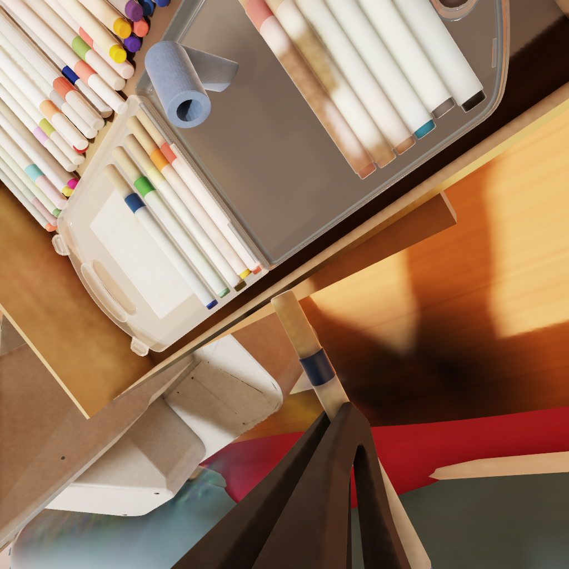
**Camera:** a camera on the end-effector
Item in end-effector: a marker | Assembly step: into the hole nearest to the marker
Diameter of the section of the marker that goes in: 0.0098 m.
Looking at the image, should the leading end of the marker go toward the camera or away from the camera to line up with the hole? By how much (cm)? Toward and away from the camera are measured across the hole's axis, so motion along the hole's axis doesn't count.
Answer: 0.90 cm toward
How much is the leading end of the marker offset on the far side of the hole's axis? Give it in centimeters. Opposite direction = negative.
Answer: +0.90
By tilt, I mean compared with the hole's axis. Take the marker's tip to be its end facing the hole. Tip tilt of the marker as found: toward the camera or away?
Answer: As found, the tip is tilted 13° toward the camera.
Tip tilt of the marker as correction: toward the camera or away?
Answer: As correction, the tip should be tilted 13° away from the camera.
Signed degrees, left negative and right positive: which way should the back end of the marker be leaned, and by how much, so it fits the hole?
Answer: -2°
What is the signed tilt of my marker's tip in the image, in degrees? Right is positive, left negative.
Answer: -2°
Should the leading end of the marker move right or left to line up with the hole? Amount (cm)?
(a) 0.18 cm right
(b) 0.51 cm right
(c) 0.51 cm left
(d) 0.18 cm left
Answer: d
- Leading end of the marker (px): (280, 294)
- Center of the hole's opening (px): (189, 110)
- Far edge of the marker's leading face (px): (280, 293)
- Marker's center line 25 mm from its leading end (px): (309, 350)
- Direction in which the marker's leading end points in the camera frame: [-0.45, -0.89, -0.01]
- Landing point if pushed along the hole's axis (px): (200, 123)
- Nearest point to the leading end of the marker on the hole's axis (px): (274, 291)
